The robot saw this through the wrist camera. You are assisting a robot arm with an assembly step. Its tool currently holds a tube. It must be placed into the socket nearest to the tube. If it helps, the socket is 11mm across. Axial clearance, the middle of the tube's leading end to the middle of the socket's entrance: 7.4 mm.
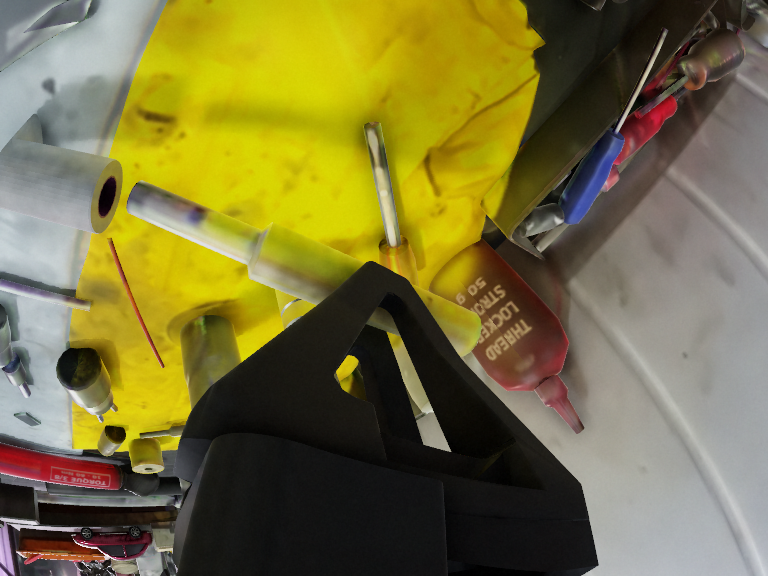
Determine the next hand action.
Tilt the tube's rear end 8° up in the image, pivoting on its leading end. Shift the tube 2.0 mm down in the image and 2.3 mm towards the camera. Then guide it straight in.
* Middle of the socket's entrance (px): [107, 197]
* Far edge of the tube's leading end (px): [138, 197]
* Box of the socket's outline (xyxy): [98, 177, 115, 216]
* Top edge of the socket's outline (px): [112, 177]
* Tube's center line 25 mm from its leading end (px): [209, 228]
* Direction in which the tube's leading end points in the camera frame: [-0.84, -0.36, -0.40]
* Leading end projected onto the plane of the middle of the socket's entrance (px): [112, 190]
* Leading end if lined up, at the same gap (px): [129, 202]
